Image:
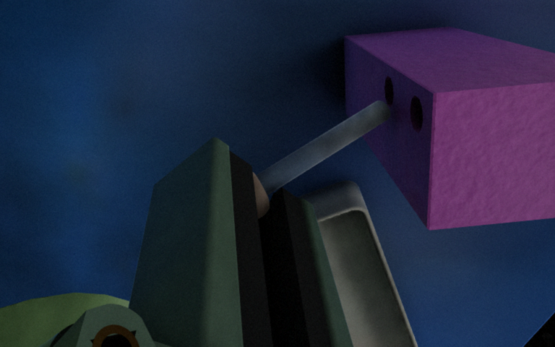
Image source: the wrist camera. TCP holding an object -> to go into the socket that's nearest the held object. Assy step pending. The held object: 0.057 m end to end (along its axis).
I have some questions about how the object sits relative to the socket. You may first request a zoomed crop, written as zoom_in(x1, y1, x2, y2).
zoom_in(270, 60, 440, 230)
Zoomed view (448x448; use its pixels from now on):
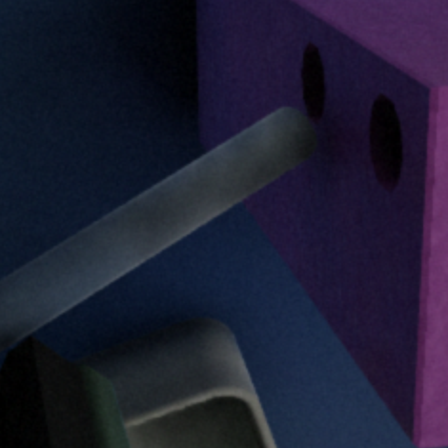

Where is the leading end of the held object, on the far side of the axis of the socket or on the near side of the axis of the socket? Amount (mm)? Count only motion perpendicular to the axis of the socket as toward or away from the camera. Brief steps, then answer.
Leading end at [303, 127], socket at [313, 83]
Gap along the axis ≈ 1.8 mm
Pushed straight in, it lands at [320, 126]
Its miss has a component of 5.3 px to the near side
Scale that way ≈ 2.58 px/mm
Offset = 5.3 / 2.58 = 2.1 mm
Answer: near side, 2.1 mm

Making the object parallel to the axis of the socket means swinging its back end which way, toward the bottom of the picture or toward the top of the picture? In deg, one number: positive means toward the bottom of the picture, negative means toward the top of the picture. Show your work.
Leading end at [303, 127]
30 mm back along its center line: [62, 272]
If it were straight, that would be at [17, 154]
The difference has a component of 117.8 px toward the bottom of the picture
At about 9.79 px/mm, that's 117.8 / 9.79 = 12.0 mm
Its back end leans asin(12.0 / 30) = 24° that way, so its leading end points toward the top of the picture
Answer: -24

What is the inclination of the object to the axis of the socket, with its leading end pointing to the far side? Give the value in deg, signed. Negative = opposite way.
+13

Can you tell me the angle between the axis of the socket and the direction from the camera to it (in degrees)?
75°

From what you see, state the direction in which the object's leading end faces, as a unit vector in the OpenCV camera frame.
[0.85, -0.51, 0.17]

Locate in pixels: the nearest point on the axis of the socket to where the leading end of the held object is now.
[295, 84]
